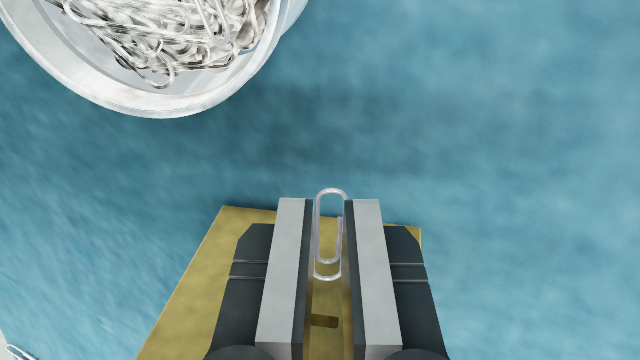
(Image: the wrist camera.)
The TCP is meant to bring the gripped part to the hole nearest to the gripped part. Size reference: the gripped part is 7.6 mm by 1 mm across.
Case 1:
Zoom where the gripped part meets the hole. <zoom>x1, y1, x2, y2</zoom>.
<zoom>190, 120, 430, 360</zoom>
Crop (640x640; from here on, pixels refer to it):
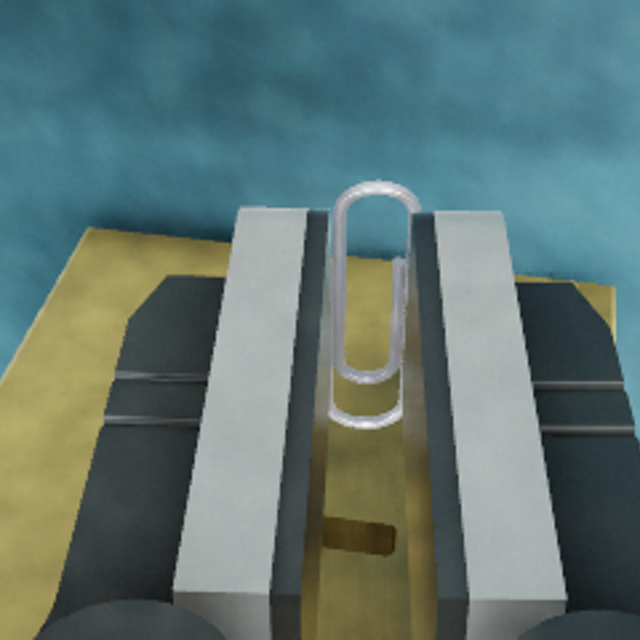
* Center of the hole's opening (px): (340, 533)
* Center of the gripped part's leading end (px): (365, 426)
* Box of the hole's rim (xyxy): [283, 512, 397, 555]
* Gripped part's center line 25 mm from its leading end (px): (370, 221)
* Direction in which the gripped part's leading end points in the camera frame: [-0.01, 0.74, 0.67]
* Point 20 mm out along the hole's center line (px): (343, 364)

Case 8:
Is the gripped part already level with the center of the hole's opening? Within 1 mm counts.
No
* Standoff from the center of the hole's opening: 12 mm
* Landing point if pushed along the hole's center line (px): (362, 521)
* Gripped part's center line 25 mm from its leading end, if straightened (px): (372, 185)
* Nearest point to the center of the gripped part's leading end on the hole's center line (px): (342, 438)

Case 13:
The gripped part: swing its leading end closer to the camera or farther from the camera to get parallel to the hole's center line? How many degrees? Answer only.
Closer, 10°

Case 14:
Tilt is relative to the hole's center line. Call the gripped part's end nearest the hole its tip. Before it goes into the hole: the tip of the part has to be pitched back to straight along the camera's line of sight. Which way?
Toward the lens

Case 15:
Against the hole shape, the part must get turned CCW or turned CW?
CW

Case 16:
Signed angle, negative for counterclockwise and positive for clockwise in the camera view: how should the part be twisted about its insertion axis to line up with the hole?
9°

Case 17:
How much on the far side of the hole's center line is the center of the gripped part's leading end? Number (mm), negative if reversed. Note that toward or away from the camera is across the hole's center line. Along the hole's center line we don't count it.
2

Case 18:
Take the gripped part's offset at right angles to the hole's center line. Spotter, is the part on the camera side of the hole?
No

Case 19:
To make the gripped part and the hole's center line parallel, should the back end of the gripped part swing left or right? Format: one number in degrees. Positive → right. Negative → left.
0
